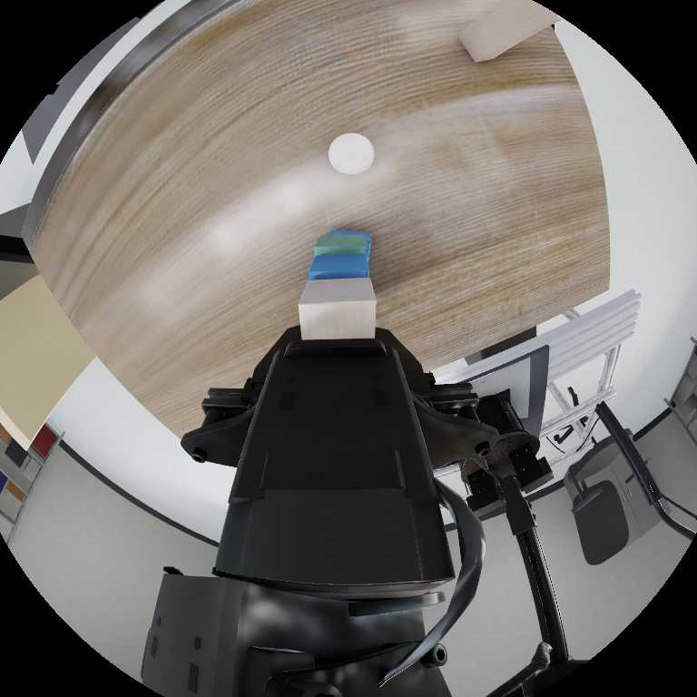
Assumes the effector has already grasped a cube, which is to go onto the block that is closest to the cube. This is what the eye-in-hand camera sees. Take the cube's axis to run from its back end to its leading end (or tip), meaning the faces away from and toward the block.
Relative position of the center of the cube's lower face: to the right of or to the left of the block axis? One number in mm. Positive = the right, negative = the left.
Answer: 0.1
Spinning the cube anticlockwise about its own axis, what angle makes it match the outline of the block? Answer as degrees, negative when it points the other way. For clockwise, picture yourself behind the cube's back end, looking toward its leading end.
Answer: 0
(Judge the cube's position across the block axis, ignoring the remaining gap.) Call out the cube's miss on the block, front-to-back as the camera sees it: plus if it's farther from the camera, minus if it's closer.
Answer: +2.1 mm
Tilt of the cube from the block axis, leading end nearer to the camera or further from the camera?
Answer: further
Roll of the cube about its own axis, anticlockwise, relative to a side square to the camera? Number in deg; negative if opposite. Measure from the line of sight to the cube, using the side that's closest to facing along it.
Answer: 3
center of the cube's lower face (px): (340, 333)
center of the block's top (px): (340, 326)
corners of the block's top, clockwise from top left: (307, 270), (369, 269), (367, 370), (317, 371)
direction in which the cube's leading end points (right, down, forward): [-0.01, -0.53, 0.85]
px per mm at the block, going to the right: 1.9
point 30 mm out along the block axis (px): (339, 361)
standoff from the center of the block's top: 4.6 mm
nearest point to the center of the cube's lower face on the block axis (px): (340, 330)
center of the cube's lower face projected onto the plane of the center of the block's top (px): (340, 329)
